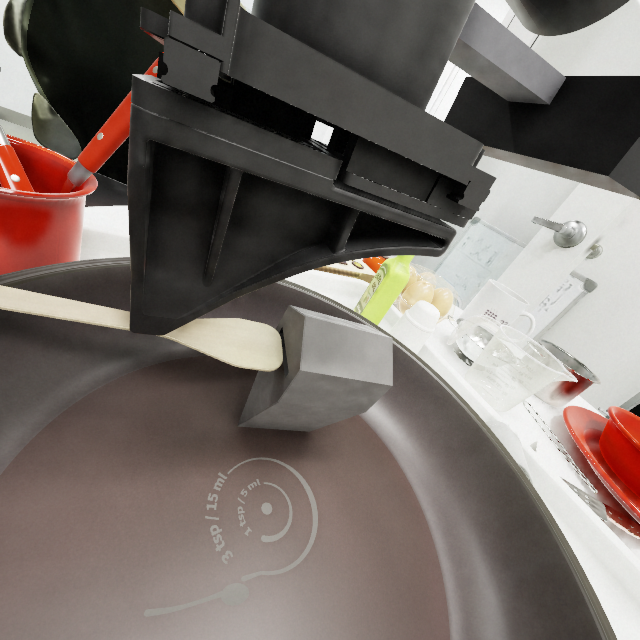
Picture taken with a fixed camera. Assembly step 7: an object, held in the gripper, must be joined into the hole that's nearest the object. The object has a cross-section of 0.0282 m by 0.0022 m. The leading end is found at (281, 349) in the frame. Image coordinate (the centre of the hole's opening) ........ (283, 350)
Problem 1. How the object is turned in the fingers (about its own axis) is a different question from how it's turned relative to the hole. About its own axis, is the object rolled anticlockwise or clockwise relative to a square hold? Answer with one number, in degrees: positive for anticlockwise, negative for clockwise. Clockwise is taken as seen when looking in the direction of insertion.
-12
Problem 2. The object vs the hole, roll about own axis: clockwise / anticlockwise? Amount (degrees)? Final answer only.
Clockwise, 4°
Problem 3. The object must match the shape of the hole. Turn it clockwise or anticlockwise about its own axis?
Anticlockwise
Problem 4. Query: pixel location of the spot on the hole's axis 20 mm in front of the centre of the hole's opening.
(244, 343)
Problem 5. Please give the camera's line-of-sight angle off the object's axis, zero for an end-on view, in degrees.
69°
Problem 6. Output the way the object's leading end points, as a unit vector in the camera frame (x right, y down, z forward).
[0.87, 0.21, 0.44]
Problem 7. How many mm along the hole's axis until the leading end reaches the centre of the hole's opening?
1 mm
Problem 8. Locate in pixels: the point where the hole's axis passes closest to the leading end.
(282, 350)
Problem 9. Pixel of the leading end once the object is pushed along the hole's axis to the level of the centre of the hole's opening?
(283, 349)
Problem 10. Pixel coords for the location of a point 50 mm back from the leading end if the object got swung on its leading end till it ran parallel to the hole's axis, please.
(174, 328)
